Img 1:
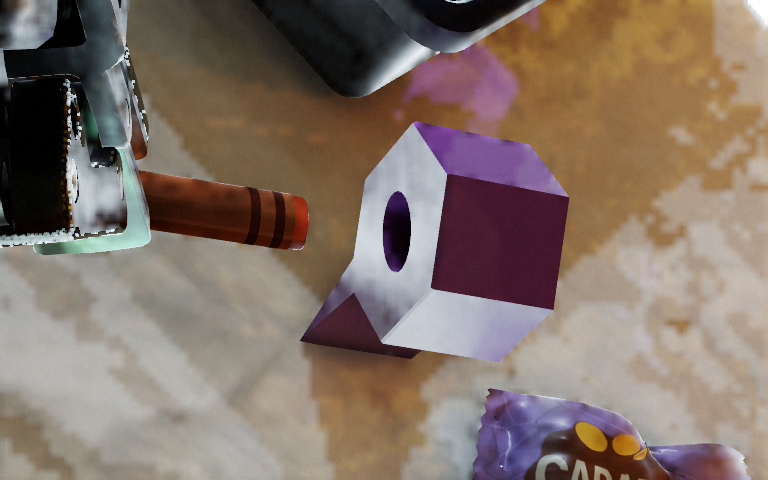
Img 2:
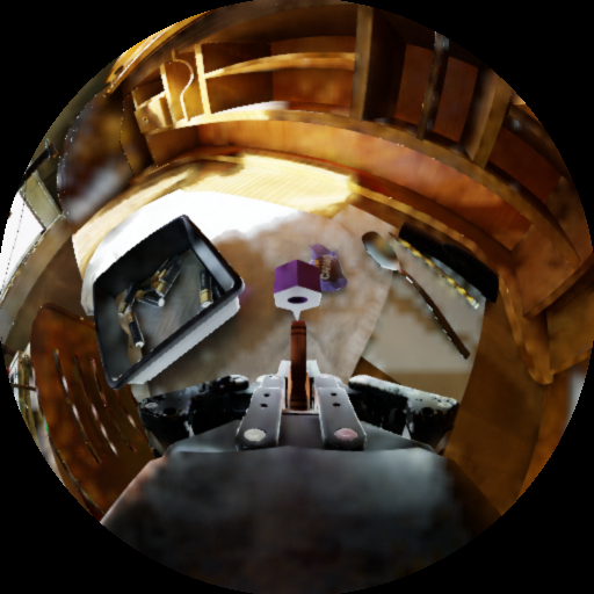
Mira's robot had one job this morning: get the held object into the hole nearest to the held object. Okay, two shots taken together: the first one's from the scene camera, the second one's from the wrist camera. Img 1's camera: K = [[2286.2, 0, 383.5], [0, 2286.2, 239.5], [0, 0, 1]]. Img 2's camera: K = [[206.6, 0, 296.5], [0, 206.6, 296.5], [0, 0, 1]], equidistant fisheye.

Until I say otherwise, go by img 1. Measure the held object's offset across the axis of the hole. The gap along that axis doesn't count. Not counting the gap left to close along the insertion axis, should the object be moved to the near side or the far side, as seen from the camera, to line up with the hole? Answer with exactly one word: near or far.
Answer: near
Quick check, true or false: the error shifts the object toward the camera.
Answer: False
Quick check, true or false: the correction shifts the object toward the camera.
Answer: True
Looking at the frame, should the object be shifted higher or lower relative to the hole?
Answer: Higher
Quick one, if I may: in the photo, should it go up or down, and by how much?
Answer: Up, 2 mm
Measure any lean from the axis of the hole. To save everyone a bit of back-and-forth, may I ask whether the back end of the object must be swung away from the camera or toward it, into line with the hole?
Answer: Toward
